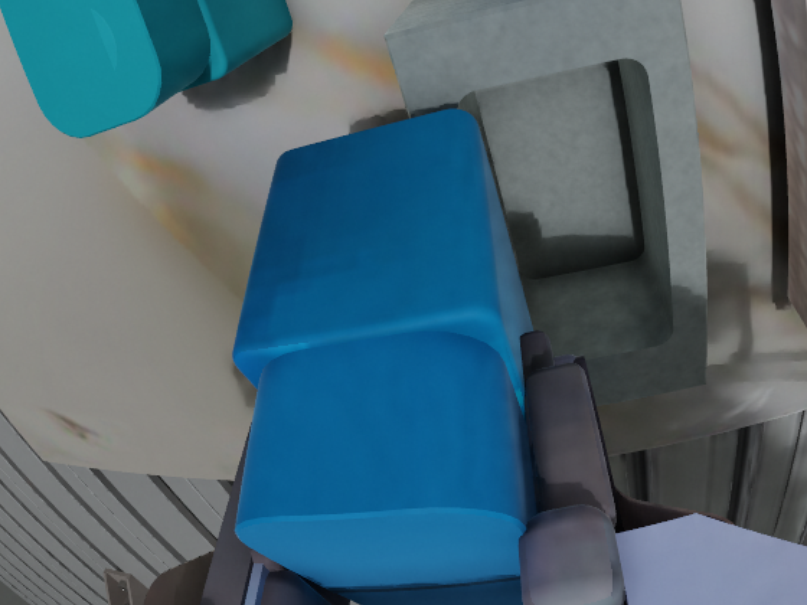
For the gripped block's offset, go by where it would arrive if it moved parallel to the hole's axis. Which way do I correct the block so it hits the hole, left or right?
right
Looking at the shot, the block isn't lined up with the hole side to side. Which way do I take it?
Right
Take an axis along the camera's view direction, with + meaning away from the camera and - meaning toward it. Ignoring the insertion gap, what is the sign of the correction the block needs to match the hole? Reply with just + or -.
-
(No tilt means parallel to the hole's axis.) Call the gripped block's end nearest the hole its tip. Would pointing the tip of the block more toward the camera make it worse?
Yes
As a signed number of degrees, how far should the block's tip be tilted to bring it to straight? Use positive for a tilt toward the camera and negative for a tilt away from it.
-12°
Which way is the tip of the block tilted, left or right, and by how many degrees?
Left, 7 degrees
